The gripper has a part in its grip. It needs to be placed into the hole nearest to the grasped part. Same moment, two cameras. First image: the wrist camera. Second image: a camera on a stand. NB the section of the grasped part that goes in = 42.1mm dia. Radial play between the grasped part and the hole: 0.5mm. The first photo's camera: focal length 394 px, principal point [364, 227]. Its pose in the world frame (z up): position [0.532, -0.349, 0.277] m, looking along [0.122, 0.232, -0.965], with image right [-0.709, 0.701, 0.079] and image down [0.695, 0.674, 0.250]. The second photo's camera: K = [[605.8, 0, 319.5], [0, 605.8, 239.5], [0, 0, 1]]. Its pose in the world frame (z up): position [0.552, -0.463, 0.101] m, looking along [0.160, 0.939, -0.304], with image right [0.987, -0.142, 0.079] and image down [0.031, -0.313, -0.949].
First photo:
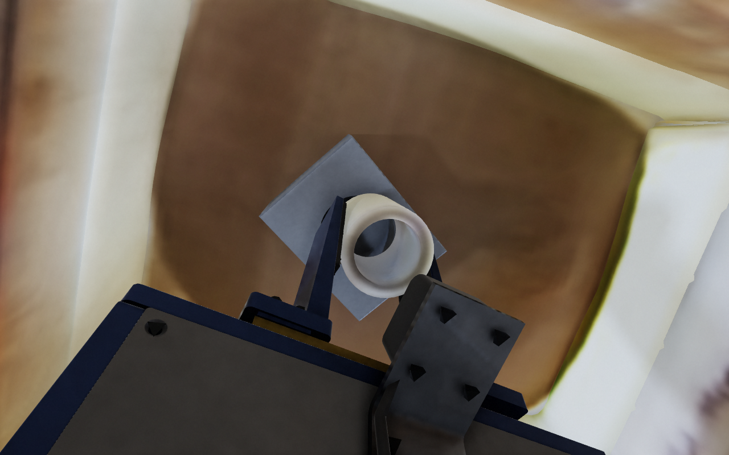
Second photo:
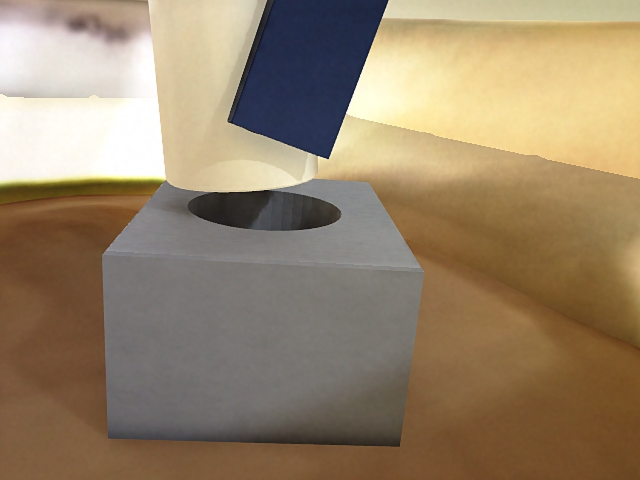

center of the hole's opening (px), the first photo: [357, 232]
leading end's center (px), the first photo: [369, 230]
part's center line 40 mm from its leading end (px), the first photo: [385, 248]
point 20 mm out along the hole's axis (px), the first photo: [359, 242]
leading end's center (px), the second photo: [243, 176]
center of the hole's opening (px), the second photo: [265, 207]
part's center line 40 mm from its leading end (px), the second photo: [233, 25]
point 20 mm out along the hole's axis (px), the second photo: [269, 137]
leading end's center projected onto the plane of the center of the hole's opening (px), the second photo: [241, 205]
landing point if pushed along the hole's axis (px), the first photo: [367, 226]

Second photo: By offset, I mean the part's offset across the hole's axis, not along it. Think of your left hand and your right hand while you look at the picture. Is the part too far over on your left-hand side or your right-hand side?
It's too far over on the left-hand side.

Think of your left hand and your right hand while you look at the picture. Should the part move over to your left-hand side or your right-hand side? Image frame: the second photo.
It should move over to the right-hand side.

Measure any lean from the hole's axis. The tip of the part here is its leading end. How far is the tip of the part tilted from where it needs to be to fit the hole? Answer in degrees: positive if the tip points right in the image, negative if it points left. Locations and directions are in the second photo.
+6°

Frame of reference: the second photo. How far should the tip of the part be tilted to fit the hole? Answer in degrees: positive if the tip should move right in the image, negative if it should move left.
-6°

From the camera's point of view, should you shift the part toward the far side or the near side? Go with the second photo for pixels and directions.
The near side

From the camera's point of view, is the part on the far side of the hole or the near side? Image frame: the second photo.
The far side

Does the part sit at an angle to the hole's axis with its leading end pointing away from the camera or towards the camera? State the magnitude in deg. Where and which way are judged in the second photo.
towards, 2°

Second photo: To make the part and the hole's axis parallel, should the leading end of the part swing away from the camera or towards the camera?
away

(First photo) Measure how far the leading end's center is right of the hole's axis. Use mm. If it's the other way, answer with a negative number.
6.8

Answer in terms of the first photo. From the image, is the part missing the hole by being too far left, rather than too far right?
No
